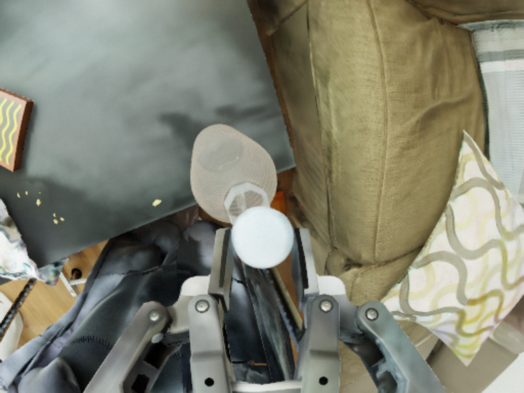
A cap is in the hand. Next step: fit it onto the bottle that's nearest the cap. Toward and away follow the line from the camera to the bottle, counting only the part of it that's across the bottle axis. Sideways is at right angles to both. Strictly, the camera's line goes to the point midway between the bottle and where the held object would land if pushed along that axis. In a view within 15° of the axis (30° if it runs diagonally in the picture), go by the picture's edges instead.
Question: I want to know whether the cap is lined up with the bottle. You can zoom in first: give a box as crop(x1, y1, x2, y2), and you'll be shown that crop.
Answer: crop(170, 160, 310, 300)
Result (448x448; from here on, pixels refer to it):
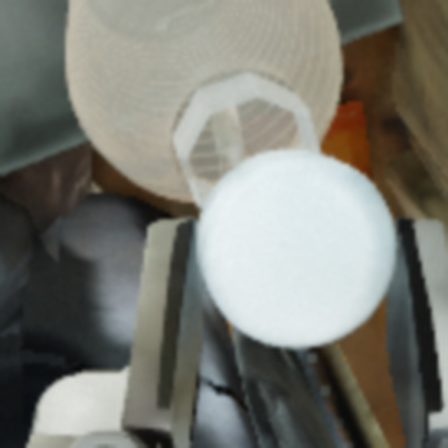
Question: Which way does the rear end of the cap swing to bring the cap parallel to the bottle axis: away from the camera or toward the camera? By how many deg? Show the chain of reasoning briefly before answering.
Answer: If it were straight, the cap would be seen about 33° from end-on
It's seen about 16° from end-on
Its rear end leans 33 - 16 = 17° toward the camera, so its leading end points away from the camera
Answer: away, 17°
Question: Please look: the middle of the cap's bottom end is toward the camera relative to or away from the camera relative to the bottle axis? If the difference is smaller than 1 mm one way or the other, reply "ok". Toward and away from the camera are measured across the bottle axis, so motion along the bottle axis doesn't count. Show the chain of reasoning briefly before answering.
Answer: Leading end at [286, 240], bottle at [252, 159]
Gap along the axis ≈ 8.6 mm
Pushed straight on, it lands at [275, 215]
Its miss has a component of 60.8 px away from the camera
Scale that way ≈ 5.17 px/mm
Offset = 60.8 / 5.17 = 11.8 mm
Answer: away
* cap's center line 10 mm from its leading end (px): [300, 251]
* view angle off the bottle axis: 26°
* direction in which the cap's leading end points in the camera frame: [-0.22, -0.03, 0.97]
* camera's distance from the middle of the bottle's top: 13.1 cm
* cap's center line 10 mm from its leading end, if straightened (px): [301, 272]
